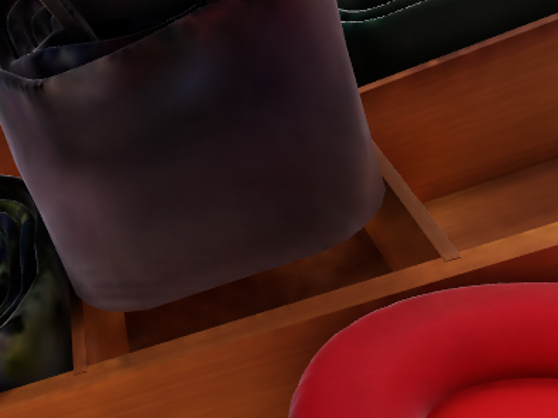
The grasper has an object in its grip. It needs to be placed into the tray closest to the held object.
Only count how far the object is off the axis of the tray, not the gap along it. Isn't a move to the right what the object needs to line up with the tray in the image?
Yes
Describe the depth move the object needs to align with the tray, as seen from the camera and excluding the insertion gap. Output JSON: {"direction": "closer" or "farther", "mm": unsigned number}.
{"direction": "closer", "mm": 8}
